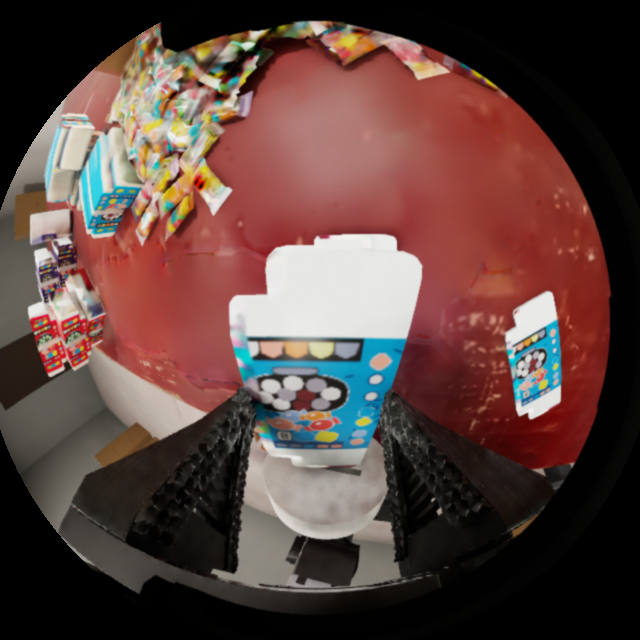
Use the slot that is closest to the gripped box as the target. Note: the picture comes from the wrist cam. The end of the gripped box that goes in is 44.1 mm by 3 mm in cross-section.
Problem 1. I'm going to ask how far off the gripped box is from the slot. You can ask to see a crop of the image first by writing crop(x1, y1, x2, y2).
crop(180, 160, 560, 540)
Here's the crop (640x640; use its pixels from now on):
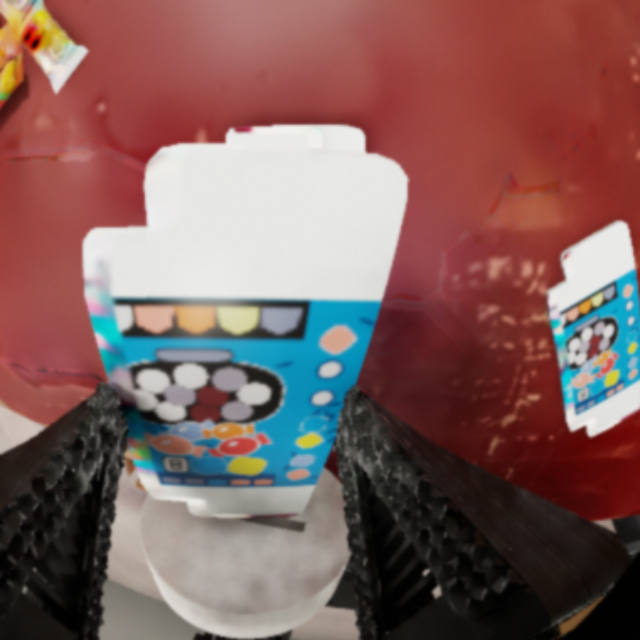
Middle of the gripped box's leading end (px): (246, 514)
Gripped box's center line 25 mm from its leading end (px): (250, 488)
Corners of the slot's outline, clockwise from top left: (196, 498), (305, 522), (303, 532), (192, 507)
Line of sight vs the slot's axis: 34 deg
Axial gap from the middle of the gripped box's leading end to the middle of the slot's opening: 2.6 mm
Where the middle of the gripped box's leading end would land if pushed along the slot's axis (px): (246, 517)
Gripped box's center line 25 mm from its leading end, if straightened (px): (246, 476)
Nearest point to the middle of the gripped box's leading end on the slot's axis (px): (247, 512)

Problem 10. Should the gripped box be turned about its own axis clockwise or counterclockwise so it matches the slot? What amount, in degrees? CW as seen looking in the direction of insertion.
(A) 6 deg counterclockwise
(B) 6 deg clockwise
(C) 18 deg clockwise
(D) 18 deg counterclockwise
C

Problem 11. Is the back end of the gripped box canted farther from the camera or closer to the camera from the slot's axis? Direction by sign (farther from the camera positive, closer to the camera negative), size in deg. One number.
-12

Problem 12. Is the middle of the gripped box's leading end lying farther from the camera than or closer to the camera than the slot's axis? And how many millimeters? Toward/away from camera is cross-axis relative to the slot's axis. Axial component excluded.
0.7 mm closer

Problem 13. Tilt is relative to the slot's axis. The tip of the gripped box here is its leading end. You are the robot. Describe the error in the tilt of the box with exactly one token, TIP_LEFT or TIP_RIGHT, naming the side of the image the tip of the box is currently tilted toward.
TIP_LEFT

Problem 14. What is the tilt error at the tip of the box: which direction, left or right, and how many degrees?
Left, 3°
